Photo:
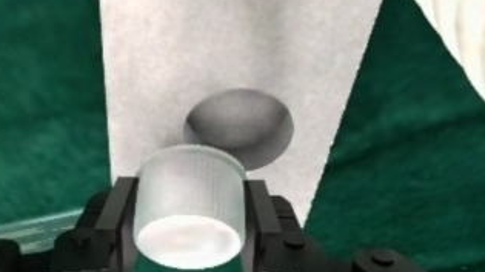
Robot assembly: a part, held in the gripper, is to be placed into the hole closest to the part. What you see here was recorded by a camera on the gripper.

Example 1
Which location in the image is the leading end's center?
(191, 182)

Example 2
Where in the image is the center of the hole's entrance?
(238, 133)

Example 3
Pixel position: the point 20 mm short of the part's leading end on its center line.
(189, 237)

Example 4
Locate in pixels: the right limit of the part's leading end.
(247, 181)

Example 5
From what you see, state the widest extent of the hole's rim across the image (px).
111 px

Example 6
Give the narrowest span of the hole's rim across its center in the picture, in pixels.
84 px

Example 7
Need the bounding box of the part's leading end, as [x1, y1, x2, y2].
[135, 144, 247, 213]

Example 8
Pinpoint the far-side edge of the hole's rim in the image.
(237, 172)

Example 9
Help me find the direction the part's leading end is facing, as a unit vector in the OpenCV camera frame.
[0.02, -0.77, 0.64]

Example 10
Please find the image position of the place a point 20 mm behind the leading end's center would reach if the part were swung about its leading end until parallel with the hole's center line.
(190, 233)

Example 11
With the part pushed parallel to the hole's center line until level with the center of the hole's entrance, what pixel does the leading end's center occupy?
(191, 146)

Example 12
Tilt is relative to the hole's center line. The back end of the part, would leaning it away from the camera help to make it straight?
No

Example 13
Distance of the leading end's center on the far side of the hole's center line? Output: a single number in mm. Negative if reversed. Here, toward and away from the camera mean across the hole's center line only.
5.0

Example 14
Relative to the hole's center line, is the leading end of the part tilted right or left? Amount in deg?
Right, 2°
